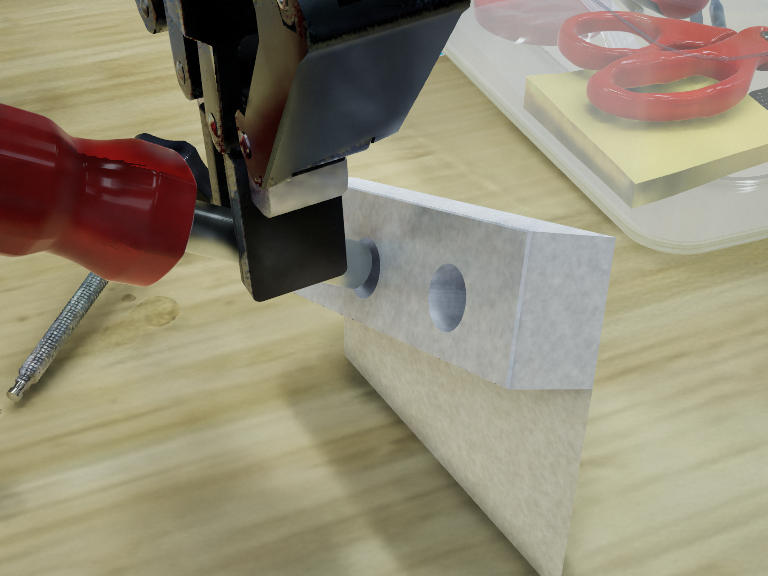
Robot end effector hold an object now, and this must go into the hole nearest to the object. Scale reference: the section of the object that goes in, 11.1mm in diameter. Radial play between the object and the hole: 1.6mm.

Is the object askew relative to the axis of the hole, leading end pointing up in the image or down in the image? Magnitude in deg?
Down, 8°
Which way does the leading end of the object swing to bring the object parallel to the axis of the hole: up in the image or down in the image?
Up
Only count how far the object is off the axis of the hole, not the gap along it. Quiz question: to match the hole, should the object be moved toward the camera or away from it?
Away from it
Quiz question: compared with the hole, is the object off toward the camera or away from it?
Toward it
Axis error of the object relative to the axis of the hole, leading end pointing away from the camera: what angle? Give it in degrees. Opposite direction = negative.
8
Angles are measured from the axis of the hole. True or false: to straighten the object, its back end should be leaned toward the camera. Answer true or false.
false
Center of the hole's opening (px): (364, 268)
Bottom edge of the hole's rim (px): (363, 298)
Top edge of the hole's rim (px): (366, 237)
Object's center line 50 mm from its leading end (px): (167, 220)
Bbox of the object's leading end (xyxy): [343, 242, 373, 289]
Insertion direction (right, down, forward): [0.86, 0.04, 0.50]
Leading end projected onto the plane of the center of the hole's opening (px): (366, 266)
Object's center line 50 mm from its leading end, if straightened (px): (150, 255)
